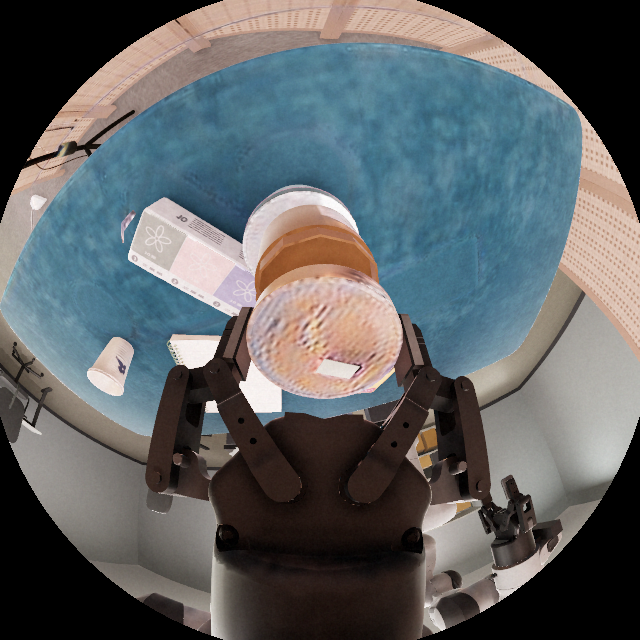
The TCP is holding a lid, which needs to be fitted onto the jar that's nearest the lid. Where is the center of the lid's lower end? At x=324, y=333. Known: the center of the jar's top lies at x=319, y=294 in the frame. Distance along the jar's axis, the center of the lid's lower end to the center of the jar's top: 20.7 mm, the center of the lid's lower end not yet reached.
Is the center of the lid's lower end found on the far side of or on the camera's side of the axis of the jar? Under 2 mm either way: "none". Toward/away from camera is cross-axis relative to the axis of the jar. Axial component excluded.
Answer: far side

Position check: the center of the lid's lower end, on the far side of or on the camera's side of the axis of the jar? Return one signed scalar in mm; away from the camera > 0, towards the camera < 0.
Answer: 12

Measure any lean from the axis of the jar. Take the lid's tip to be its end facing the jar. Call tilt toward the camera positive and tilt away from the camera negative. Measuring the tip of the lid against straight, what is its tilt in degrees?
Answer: -11°

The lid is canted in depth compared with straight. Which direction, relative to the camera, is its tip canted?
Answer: Away from the camera

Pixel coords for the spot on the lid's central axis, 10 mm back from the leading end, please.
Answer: x=324, y=345

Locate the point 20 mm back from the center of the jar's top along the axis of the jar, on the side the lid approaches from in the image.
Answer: x=324, y=316

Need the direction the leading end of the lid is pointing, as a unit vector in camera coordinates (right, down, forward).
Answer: [0.01, -0.56, 0.83]

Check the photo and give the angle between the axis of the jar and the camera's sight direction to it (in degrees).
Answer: 37°

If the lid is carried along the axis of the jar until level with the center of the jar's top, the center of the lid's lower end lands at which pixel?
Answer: x=319, y=310
